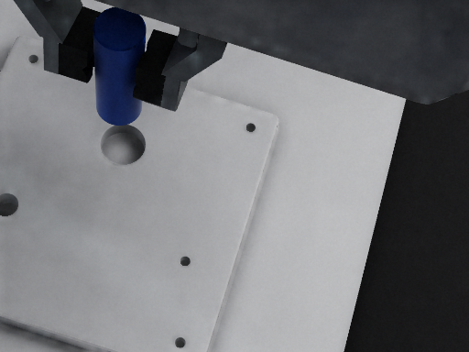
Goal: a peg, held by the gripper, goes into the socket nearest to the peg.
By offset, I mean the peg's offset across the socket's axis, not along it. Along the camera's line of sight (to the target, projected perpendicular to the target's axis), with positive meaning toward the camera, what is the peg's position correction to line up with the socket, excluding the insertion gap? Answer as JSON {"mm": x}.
{"mm": -1}

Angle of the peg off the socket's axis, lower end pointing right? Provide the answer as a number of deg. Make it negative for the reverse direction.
-0.7
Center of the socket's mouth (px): (122, 144)
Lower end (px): (119, 106)
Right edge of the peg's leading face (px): (142, 106)
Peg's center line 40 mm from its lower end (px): (119, 44)
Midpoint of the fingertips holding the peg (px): (117, 79)
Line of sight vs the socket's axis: 25.6 degrees
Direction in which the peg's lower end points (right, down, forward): [-0.12, 0.41, 0.90]

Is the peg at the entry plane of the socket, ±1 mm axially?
No
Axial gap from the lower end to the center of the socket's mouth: 34 mm
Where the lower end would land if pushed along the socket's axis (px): (119, 147)
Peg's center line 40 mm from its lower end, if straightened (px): (118, 45)
